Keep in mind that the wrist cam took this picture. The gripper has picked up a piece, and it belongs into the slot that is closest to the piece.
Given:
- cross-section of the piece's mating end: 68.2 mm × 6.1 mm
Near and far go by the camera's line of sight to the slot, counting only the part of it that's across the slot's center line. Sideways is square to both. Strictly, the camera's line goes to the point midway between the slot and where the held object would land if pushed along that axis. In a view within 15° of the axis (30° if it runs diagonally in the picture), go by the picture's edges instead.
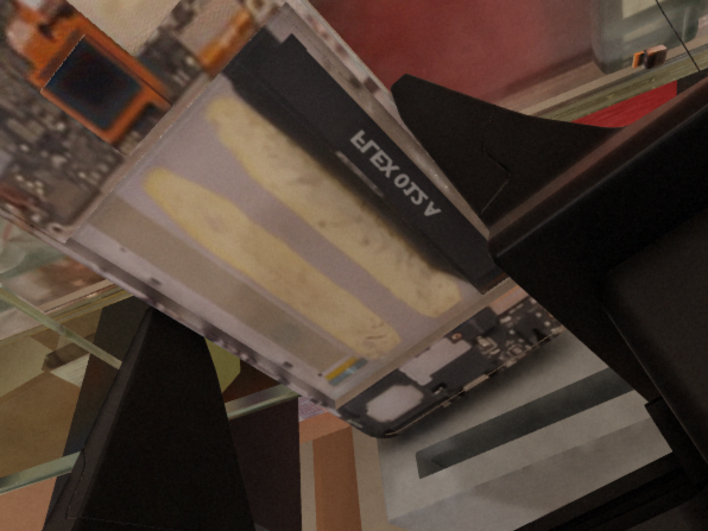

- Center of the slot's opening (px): (526, 418)
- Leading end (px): (475, 379)
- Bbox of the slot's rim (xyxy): [414, 349, 664, 479]
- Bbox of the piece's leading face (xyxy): [391, 310, 575, 440]
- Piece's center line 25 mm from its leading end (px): (418, 334)
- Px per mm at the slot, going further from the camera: 3.5
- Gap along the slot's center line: 8.3 mm
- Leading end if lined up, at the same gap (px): (512, 408)
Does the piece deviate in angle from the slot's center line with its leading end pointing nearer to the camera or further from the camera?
Nearer
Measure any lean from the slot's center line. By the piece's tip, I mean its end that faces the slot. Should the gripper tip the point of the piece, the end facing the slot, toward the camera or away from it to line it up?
Away from it
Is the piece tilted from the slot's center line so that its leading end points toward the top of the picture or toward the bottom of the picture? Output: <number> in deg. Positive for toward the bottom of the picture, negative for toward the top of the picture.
0
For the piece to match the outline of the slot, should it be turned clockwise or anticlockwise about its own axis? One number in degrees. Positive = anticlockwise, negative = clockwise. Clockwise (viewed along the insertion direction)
-5
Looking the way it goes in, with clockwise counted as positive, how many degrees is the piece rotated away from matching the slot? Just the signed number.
-5
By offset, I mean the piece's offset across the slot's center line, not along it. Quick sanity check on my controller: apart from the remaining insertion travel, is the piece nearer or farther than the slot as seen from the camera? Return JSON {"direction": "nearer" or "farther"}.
{"direction": "farther"}
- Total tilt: 9°
